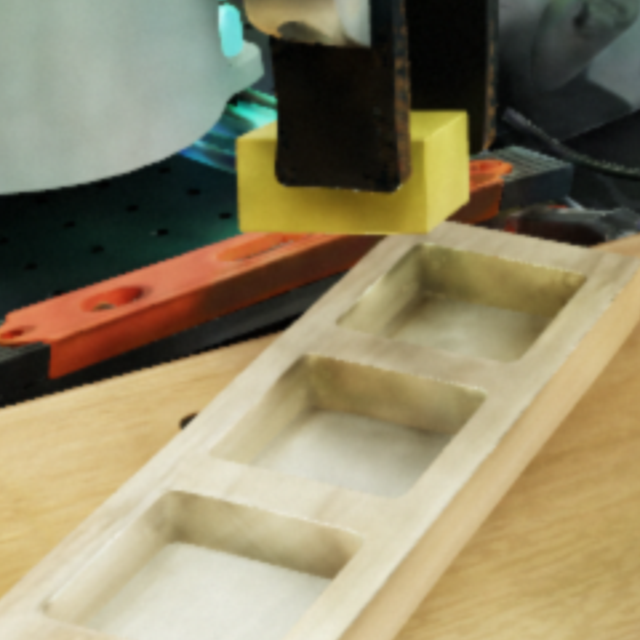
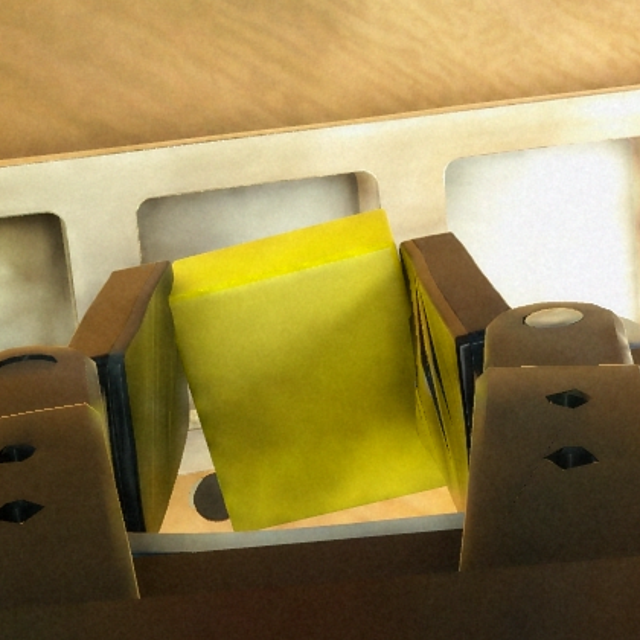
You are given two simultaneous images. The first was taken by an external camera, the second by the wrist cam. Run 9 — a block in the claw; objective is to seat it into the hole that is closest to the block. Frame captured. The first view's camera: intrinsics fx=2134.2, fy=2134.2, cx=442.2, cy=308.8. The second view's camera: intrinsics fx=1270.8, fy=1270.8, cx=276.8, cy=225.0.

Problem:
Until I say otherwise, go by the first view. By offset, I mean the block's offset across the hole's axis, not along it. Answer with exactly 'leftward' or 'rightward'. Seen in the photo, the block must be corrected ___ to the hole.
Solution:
leftward
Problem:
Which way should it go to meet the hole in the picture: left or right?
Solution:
Left
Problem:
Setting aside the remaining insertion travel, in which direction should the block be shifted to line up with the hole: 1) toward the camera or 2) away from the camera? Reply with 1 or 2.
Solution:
1
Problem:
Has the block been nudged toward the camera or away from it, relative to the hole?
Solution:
Away from it
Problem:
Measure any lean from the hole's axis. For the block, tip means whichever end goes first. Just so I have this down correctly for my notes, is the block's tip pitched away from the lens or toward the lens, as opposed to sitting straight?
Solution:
Toward
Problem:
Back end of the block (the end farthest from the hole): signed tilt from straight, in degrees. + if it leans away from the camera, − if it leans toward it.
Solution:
14°
